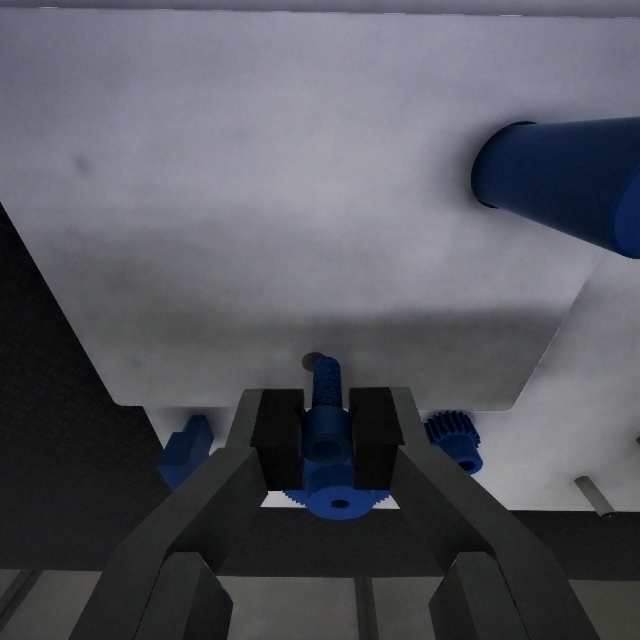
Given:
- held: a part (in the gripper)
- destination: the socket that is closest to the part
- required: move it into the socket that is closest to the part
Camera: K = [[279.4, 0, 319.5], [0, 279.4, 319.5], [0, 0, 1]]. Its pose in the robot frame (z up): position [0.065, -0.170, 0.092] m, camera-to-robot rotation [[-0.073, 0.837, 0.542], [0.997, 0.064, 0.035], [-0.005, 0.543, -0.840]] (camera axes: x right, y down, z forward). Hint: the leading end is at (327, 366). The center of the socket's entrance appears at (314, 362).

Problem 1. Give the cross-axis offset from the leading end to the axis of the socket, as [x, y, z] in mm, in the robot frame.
[4.2, -3.6, 0.0]
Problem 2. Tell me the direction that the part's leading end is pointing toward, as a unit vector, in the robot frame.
[-0.01, 0.01, -1.00]
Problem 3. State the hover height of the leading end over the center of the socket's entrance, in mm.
6 mm
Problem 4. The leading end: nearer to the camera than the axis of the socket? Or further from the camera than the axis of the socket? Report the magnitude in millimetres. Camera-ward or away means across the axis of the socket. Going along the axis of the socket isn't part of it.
nearer, 4 mm
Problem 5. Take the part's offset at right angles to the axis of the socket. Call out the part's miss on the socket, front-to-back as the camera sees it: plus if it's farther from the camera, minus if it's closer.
-4 mm
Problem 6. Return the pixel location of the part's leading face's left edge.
(313, 366)
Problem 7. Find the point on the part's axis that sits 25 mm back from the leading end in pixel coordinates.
(327, 439)
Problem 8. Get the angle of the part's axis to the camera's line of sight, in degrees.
43 degrees
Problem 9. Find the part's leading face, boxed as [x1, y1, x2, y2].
[313, 356, 340, 376]
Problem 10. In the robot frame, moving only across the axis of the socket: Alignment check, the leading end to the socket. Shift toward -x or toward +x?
+x
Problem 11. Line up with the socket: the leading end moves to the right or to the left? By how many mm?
left, 4 mm
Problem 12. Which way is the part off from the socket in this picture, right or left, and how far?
Right, 4 mm
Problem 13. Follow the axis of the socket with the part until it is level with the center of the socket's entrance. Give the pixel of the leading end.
(326, 353)
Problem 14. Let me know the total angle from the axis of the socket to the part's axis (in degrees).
1 degree
